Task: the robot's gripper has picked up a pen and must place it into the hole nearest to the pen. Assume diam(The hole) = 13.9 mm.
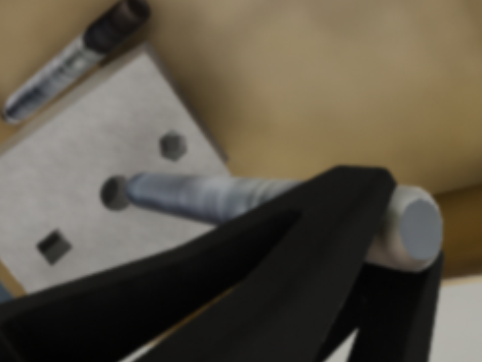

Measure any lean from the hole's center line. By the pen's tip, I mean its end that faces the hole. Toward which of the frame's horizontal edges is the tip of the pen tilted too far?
Toward the bottom edge
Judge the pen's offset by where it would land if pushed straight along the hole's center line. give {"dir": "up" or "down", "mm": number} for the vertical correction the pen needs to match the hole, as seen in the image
{"dir": "down", "mm": 2.9}
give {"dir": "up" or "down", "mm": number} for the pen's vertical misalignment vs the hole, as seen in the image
{"dir": "up", "mm": 2.9}
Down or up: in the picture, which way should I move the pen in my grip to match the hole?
down
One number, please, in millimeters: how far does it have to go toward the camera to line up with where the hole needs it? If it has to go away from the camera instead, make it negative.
+2.0 mm
